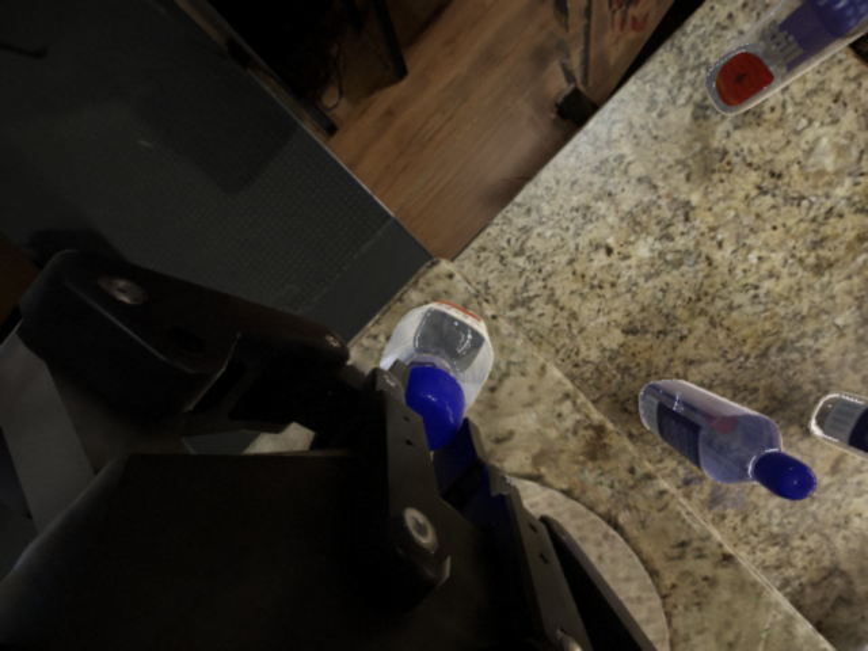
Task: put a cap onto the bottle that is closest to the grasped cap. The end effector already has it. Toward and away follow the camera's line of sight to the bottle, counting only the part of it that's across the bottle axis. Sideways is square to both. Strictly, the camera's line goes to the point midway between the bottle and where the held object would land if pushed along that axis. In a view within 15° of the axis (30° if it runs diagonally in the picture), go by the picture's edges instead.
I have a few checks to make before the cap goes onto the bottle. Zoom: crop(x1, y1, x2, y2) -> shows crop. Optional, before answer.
crop(340, 310, 480, 450)
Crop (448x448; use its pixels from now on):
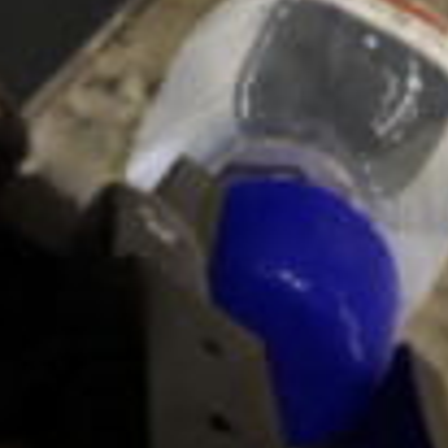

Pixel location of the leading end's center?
(287, 274)

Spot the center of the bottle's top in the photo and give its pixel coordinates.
(262, 247)

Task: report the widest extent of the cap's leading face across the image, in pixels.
229 px

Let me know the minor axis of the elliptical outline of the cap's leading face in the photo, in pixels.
190 px

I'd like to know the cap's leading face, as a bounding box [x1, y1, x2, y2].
[177, 172, 400, 370]

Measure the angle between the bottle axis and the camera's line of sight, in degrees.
18°

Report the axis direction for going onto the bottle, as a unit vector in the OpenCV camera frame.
[0.12, -0.10, 0.99]

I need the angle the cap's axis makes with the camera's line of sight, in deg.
35°

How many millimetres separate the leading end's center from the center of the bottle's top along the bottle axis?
13.1 mm

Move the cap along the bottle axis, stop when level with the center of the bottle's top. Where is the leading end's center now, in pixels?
(298, 247)

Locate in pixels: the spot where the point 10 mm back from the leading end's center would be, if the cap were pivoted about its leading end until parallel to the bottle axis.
(276, 299)

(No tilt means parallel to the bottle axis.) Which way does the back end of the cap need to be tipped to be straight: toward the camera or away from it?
The back end needs to be tipped toward the camera.

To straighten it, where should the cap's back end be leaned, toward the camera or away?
It should be leaned toward the camera.

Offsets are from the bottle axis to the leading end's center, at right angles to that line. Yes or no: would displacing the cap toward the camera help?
No

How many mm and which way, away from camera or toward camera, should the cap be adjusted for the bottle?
2.4 mm away from the camera.
